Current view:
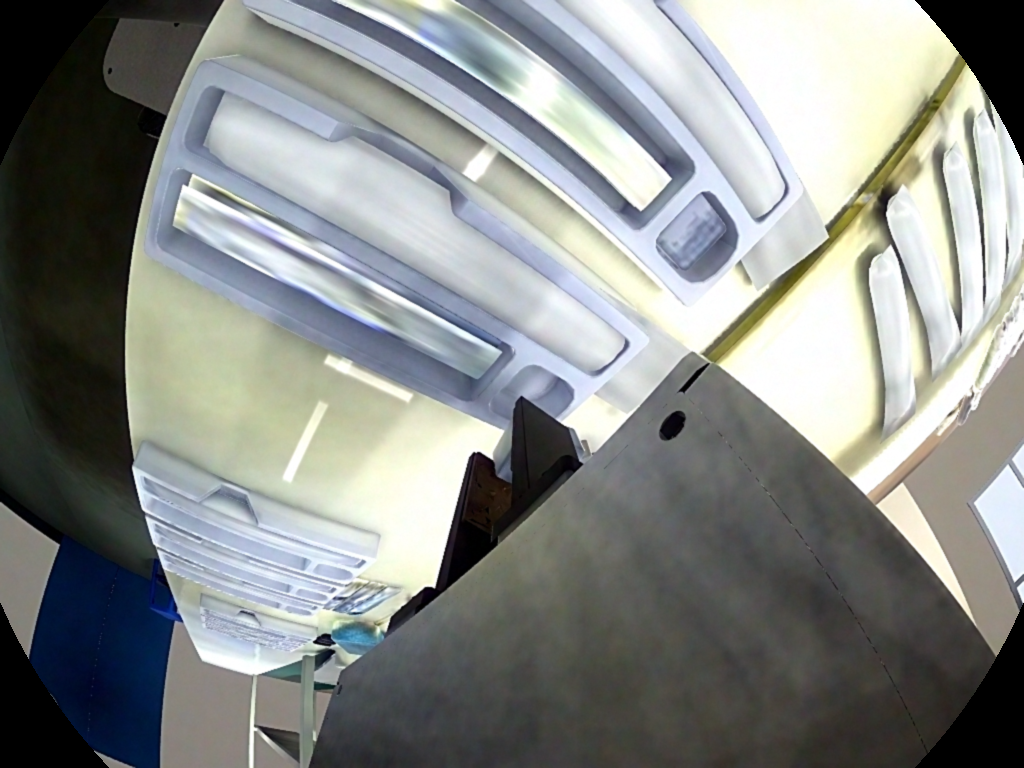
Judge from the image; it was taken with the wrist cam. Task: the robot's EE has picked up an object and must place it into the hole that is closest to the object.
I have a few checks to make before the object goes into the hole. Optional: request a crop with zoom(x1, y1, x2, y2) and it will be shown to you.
zoom(420, 330, 600, 510)
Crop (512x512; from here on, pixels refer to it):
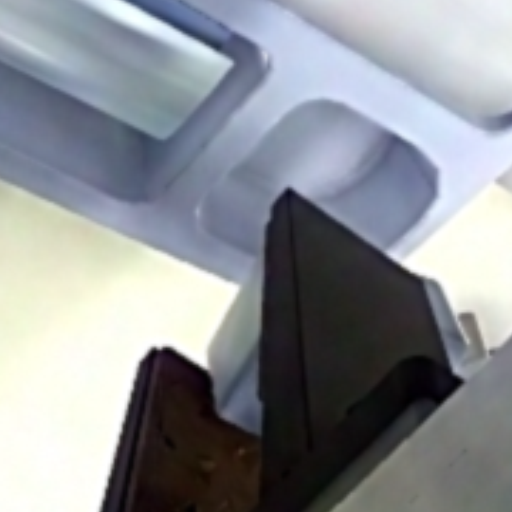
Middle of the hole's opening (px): (319, 198)
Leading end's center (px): (322, 317)
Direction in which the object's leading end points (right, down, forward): [-0.14, -0.49, 0.86]
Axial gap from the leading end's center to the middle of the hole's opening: 31.0 mm
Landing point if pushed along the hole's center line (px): (293, 187)
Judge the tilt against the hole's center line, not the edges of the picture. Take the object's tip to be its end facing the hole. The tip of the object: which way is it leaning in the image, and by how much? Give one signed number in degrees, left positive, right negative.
3.0°
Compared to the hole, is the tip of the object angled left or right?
Left.
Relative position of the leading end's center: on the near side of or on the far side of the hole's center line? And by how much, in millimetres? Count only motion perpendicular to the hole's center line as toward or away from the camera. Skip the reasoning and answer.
4.3 mm to the near side
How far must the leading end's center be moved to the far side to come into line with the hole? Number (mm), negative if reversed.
4.3
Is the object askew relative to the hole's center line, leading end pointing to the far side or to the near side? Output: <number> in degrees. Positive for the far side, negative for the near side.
10.9
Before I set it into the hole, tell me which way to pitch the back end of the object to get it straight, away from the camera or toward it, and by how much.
Away from the camera by 10.9°
